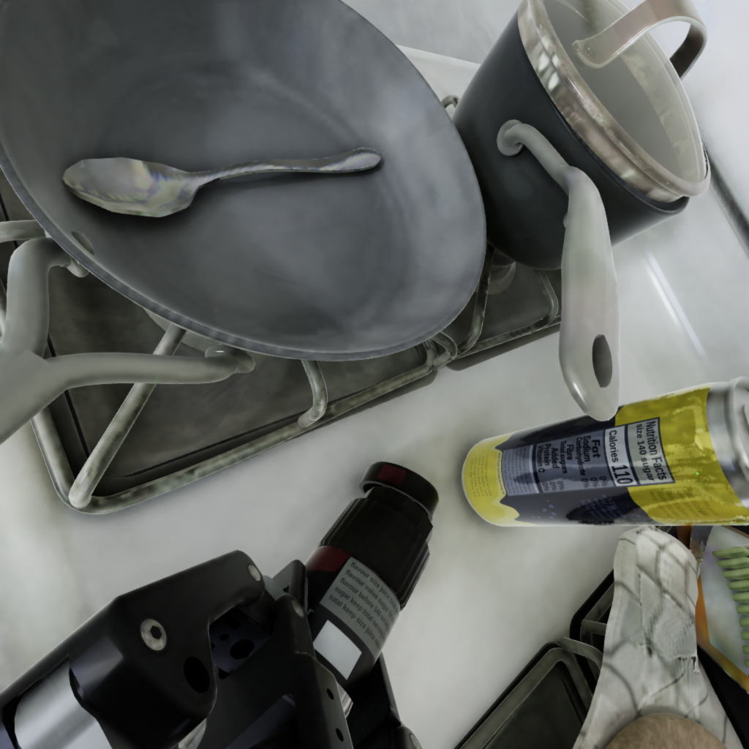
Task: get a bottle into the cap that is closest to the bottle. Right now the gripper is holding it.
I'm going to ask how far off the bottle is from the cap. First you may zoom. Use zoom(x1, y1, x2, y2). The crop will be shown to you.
zoom(180, 360, 510, 690)
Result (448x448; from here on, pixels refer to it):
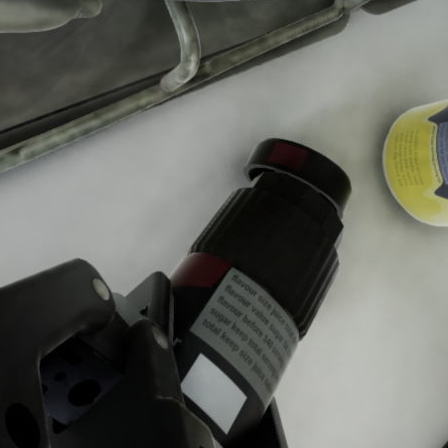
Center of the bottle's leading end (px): [297, 208]
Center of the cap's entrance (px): [291, 193]
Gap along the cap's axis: 9.9 mm
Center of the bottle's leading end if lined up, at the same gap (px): [281, 217]
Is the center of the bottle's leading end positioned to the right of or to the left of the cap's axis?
Right
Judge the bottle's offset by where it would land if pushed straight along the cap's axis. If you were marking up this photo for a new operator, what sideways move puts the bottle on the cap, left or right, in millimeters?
Left, 3.8 mm
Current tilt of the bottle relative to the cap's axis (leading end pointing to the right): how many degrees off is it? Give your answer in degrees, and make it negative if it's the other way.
8
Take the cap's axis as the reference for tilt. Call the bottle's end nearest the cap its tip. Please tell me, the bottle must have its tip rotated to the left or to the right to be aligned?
To the left.
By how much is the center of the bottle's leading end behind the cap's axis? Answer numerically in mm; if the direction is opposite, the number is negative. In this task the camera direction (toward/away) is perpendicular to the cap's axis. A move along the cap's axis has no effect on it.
-19.3
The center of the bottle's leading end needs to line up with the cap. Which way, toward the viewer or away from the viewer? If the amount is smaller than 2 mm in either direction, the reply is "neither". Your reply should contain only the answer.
Away
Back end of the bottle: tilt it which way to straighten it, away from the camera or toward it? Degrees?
Away from the camera, 12°
